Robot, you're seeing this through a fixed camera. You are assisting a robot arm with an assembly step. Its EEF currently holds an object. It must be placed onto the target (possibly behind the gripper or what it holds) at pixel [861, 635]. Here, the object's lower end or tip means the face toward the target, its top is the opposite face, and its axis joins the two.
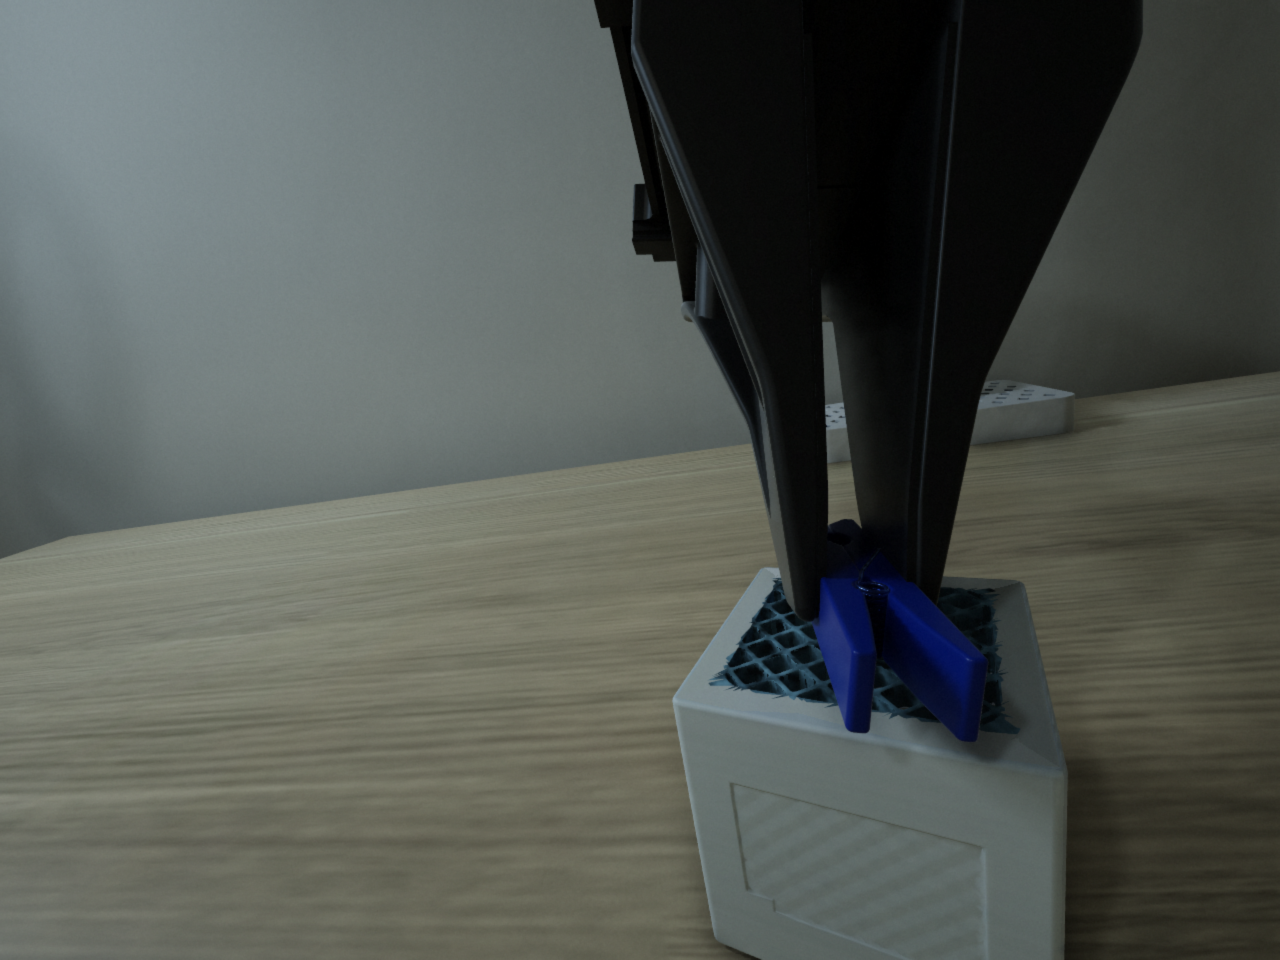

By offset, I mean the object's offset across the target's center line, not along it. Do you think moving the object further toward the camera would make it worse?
Yes
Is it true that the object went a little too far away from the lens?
No
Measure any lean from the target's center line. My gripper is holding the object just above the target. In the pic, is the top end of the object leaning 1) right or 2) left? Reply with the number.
1
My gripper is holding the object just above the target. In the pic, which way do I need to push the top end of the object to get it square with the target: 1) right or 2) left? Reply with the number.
2
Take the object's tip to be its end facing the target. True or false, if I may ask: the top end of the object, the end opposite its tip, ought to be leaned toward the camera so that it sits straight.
True
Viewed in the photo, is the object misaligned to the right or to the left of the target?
Left
